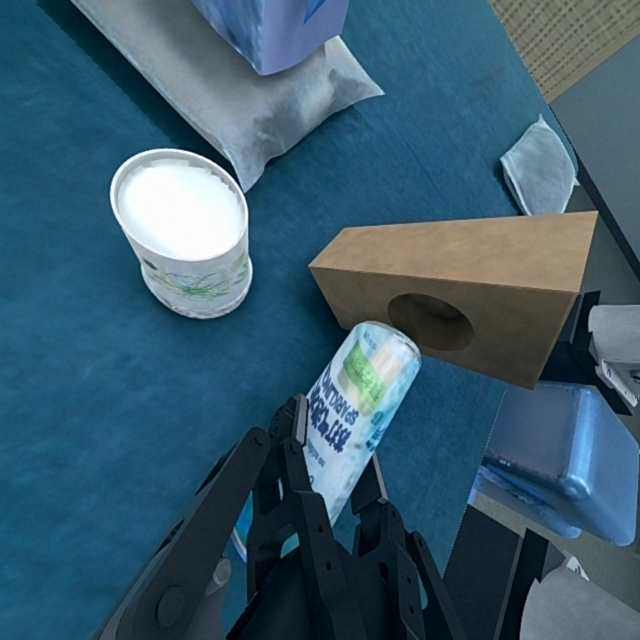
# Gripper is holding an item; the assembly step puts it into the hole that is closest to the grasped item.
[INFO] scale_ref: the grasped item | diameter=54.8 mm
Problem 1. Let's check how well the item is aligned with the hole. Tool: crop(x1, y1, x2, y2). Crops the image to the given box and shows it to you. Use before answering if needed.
crop(260, 220, 580, 540)
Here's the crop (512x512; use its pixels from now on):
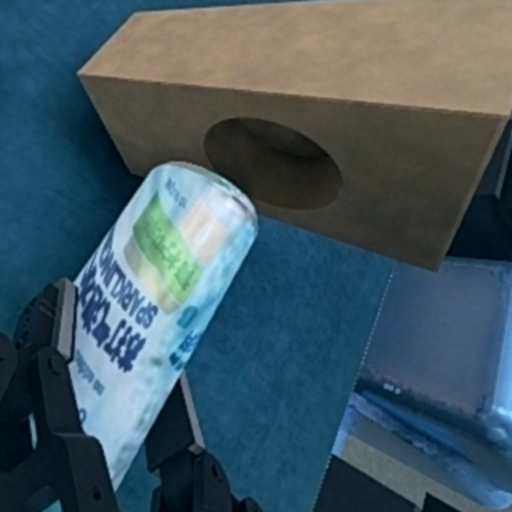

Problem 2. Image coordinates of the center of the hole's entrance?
(265, 166)

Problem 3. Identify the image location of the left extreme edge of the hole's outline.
(204, 136)

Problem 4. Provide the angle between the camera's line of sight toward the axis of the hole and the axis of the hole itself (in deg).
55

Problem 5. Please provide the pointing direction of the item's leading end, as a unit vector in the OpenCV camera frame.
[0.58, -0.77, 0.28]

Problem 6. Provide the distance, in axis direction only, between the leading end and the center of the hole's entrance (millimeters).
11.7

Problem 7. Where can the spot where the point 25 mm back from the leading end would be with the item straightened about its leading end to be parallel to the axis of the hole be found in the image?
(180, 234)

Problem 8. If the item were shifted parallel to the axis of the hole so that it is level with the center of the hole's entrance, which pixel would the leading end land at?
(218, 174)

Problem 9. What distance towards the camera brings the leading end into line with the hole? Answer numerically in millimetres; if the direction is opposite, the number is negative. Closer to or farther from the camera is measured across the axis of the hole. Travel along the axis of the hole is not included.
23.8

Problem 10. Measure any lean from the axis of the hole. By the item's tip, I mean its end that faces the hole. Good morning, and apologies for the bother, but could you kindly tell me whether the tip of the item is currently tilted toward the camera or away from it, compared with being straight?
Toward

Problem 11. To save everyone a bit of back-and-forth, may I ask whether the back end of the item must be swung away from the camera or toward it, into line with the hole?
Toward

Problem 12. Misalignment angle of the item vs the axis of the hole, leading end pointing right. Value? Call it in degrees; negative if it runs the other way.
0

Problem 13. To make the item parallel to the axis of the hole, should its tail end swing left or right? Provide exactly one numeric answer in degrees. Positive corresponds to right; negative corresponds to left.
0
